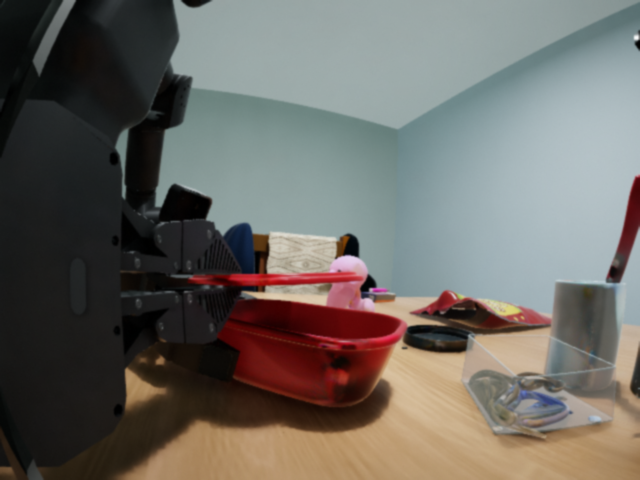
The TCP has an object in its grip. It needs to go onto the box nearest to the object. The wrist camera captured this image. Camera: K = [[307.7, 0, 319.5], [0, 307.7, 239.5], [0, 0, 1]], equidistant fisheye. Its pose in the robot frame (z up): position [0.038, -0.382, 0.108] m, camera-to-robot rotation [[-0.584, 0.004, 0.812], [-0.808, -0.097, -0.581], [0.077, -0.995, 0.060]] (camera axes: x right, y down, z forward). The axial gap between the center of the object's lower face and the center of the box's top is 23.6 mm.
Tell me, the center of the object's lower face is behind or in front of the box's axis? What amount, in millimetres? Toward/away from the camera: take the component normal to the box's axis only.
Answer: Unclear from this view: somewhere between 0 mm and 18 mm behind. I'd look again from closer, or from another side.
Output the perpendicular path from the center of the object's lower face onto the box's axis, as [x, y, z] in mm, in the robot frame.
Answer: [-21.9, -24.4, 0.0]
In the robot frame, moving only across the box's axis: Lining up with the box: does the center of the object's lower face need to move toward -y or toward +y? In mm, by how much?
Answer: -y, 24 mm
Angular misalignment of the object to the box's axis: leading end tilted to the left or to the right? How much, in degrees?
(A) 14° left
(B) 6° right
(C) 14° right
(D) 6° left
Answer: B
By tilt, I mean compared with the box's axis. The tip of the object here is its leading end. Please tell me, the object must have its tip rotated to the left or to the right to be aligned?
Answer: To the left.
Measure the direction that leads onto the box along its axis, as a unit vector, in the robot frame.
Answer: [0.00, 0.00, -1.00]
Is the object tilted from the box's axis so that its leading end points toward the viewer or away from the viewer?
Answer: Toward
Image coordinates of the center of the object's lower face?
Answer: (267, 282)
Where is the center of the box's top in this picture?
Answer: (304, 314)
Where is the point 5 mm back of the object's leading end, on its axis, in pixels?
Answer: (267, 276)
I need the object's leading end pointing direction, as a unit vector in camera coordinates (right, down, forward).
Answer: [0.03, 0.99, -0.11]
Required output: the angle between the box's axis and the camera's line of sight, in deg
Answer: 79°
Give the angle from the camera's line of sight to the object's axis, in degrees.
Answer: 89°
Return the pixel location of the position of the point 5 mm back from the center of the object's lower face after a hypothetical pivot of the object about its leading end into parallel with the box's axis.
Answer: (268, 276)
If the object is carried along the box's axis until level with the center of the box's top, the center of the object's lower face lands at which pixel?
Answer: (266, 310)
